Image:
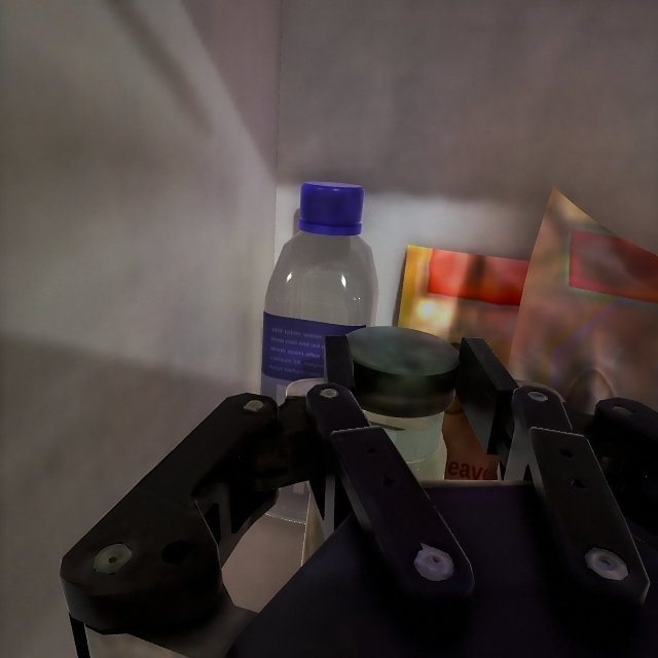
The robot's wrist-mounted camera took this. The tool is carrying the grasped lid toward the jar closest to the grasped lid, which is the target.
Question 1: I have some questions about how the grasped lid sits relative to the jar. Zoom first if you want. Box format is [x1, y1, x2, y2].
[290, 300, 490, 500]
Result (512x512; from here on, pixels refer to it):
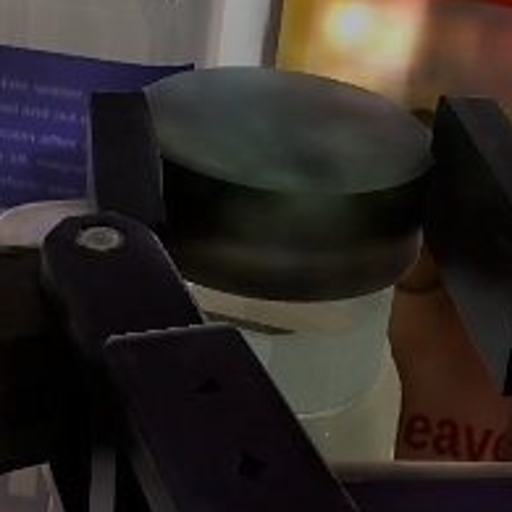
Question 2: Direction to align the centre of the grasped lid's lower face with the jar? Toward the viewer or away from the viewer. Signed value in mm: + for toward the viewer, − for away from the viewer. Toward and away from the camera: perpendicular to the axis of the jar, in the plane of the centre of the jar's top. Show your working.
Bottom at [264, 222], jar at [259, 266]
Gap along the axis ≈ 6.1 mm
Pushed straight on, it lands at [259, 259]
Its miss has a component of 6.5 px away from the viewer
Scale that way ≈ 3.29 px/mm
Offset = 6.5 / 3.29 = 2.0 mm
Answer: 2.0
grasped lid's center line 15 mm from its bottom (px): [277, 126]
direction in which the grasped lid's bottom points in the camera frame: [-0.08, 0.94, 0.34]
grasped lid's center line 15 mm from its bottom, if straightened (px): [277, 126]
